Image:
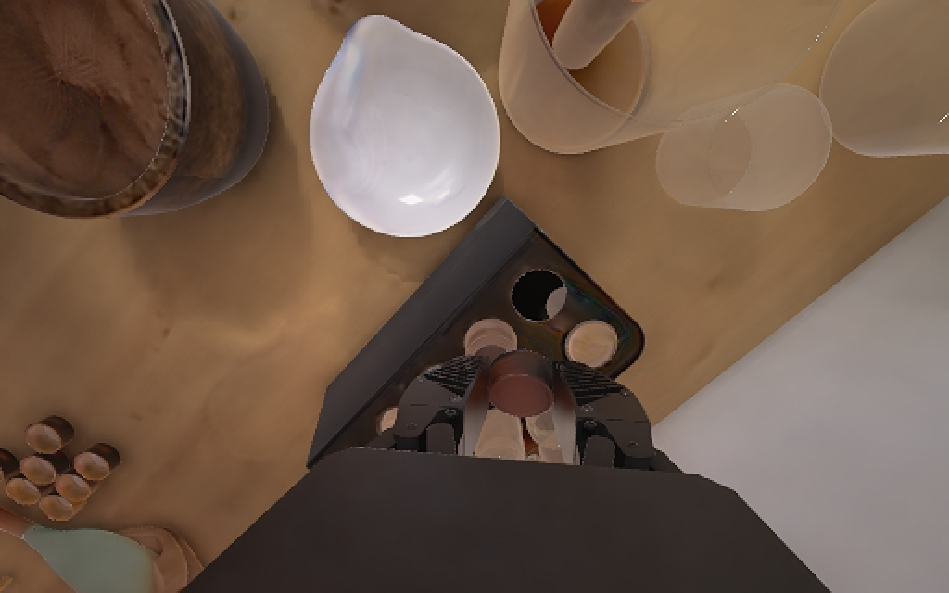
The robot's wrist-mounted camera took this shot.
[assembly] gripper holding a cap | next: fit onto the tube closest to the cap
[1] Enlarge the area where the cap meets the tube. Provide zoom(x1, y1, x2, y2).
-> zoom(420, 250, 610, 440)
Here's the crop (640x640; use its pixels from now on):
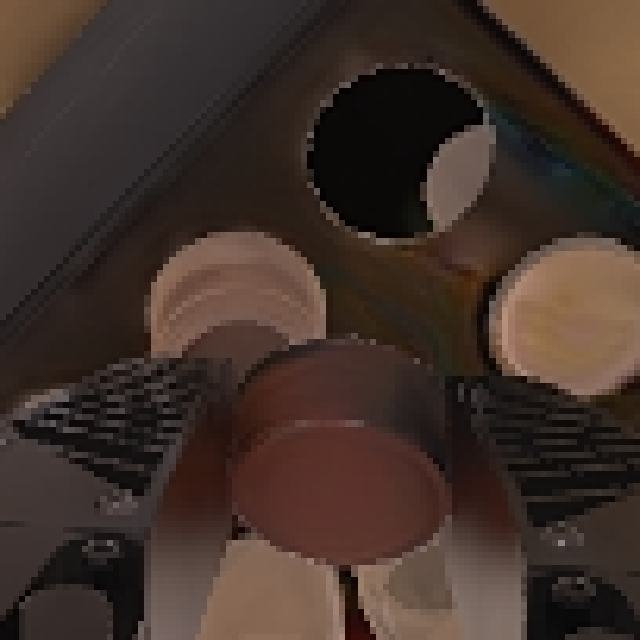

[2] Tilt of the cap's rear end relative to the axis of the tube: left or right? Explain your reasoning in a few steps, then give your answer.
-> Leading end at (343, 414)
10 mm back along its center line: (340, 470)
If it were straight, that would be at (351, 450)
The difference has a component of 13.4 px left
At about 7.5 px/mm, that's 13.4 / 7.5 = 1.8 mm
Its rear end leans asin(1.8 / 10) = 10° that way, so its leading end points right
=> left

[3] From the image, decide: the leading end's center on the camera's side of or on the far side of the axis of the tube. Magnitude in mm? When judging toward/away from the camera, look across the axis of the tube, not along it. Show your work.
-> Leading end at (343, 414), tube at (241, 388)
Gap along the axis ≈ 15.1 mm
Pushed straight on, it lands at (333, 367)
Its miss has a component of 9.5 px towards the camera
Scale that way ≈ 5.99 px/mm
Offset = 9.5 / 5.99 = 1.6 mm
=> 1.6 mm to the camera's side

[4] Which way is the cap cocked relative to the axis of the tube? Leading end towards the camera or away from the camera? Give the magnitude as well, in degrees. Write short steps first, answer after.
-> If it were straight, the cap would be seen about 28° from end-on
It's seen about 48° from end-on
Its rear end leans 48 - 28 = 20° away from the camera, so its leading end points towards the camera
=> 20 degrees towards

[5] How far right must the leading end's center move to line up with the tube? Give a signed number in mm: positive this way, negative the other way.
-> -14.1
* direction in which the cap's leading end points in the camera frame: [0.14, -0.60, 0.79]
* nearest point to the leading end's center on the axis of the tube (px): (245, 437)
